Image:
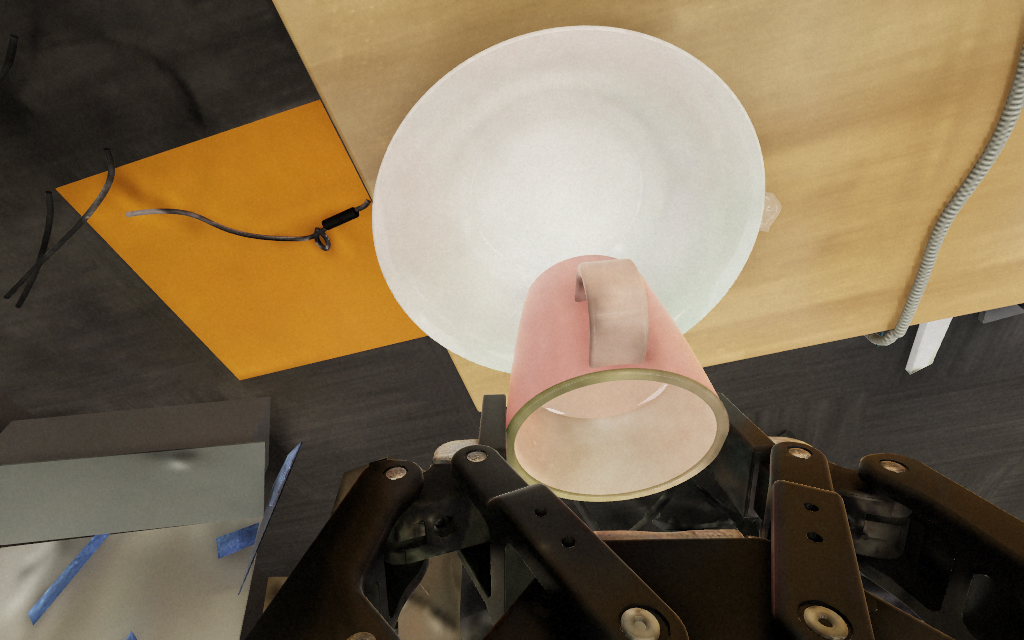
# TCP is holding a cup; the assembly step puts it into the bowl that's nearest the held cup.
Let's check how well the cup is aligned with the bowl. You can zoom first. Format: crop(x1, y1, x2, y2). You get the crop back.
crop(170, 0, 790, 620)
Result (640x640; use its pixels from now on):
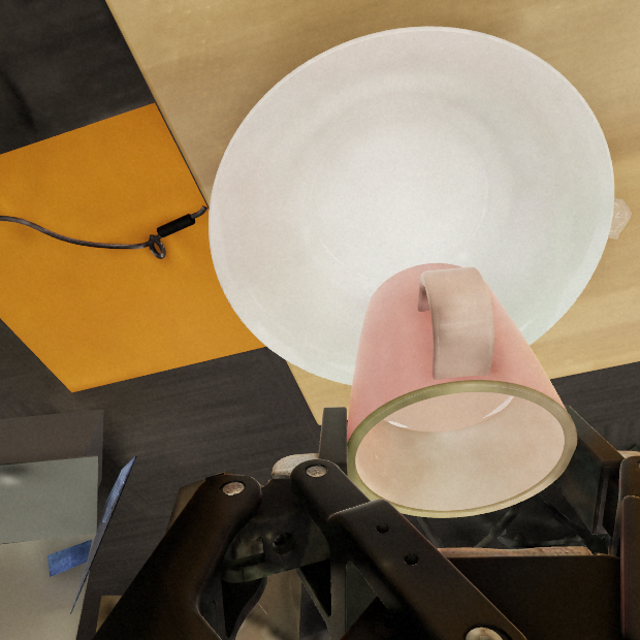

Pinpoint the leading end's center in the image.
[429, 314]

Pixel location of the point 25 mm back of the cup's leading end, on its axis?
[438, 360]

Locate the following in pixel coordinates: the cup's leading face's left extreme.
[367, 327]

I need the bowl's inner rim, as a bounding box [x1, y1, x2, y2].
[215, 37, 608, 386]

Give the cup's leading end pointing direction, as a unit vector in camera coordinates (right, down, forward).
[-0.02, -0.66, 0.75]

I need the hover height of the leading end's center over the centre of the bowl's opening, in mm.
22

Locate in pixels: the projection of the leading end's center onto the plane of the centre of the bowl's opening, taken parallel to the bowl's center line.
[421, 281]

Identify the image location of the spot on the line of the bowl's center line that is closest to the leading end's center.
[416, 286]

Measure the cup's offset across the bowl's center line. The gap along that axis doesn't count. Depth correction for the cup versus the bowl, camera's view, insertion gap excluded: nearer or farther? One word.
nearer

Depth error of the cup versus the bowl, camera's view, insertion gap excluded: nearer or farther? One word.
farther

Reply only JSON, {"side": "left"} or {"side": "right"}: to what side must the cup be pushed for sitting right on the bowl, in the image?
{"side": "left"}

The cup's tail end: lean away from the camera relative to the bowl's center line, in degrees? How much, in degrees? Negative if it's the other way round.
1
